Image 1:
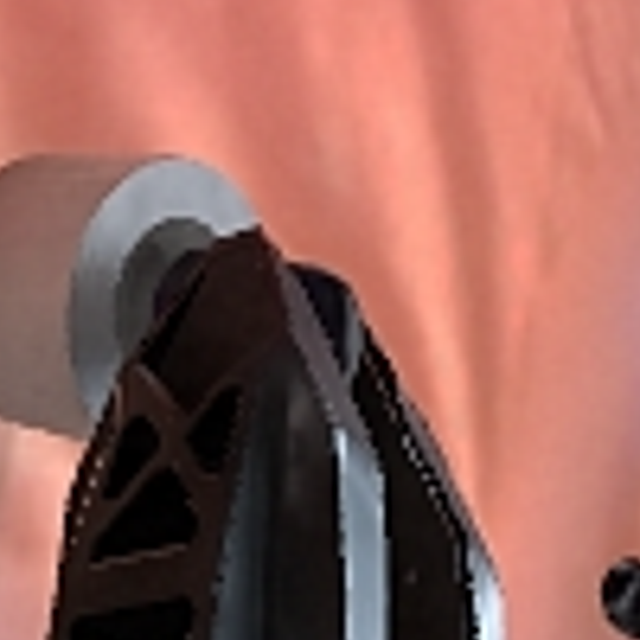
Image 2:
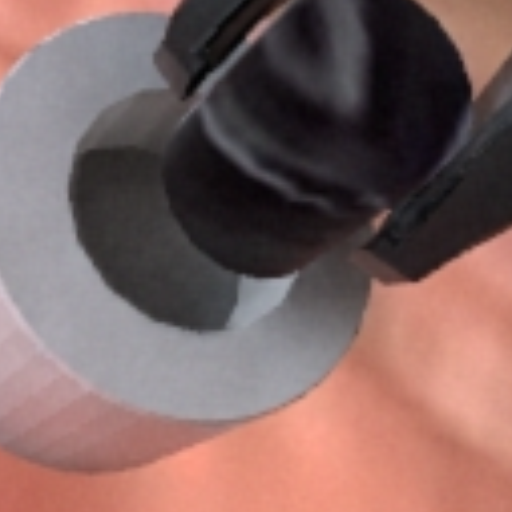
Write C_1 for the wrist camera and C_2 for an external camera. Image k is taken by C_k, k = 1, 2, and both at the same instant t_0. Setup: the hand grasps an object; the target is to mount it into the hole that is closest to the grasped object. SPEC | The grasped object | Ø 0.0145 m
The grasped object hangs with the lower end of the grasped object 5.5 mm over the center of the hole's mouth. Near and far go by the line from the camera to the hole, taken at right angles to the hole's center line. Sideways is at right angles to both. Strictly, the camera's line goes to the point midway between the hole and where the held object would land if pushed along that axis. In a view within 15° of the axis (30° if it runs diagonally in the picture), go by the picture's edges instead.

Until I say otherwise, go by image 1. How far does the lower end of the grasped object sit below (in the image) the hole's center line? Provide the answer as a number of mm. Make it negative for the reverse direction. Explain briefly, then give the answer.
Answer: Leading end at [197, 311], hole at [177, 304]
Gap along the axis ≈ 5.5 mm
Pushed straight in, it lands at [164, 307]
Its miss has a component of 4.3 px toward the bottom of the picture
Scale that way ≈ 8.76 px/mm
Offset = 4.3 / 8.76 = 0.5 mm
Final answer: 0.5

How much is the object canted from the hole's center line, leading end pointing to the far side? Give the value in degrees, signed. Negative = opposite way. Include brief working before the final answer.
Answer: Leading end at [197, 311]
20 mm back along its center line: [334, 342]
If it were straight, that would be at [336, 331]
The difference has a component of 0.2 px to the near side
At about 6.04 px/mm, that's 0.2 / 6.04 = 0.0 mm
Its rear end leans asin(0.0 / 20) = 0° that way
Final answer: 0

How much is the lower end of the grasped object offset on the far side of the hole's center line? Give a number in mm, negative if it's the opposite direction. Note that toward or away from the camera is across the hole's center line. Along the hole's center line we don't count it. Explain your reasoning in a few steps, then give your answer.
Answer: Image 1: leading end at [197, 311], hole at [177, 304]
Image 2: leading end at [250, 189], hole at [193, 206]
Let g be the gap along the axis, d the offset away from image 1's camera, and s the offset downward in image 1
s ≈ 0.5 mm
In image 1 it looks 2.3 mm out along the axis: 0.71 g + 0.7 d = 2.3
In image 2 it looks 4.2 mm out along the axis: 0.54 g - 0.39 d + 0.75 s = 4.2
Solving: g = 5.5 mm, d = -2.3 mm
Final answer: -2.3

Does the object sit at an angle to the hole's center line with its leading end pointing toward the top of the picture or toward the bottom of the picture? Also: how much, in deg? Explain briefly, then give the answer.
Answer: Leading end at [197, 311]
20 mm back along its center line: [334, 342]
If it were straight, that would be at [336, 331]
The difference has a component of 11.5 px toward the bottom of the picture
At about 10.04 px/mm, that's 11.5 / 10.04 = 1.1 mm
Its rear end leans asin(1.1 / 20) = 3° that way, so its leading end points toward the top of the picture
Final answer: 3° up
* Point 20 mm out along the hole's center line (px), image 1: [309, 322]
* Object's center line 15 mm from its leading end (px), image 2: [358, 95]
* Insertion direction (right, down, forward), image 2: [-0.47, 0.29, 0.84]
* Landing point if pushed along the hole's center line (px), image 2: [219, 213]
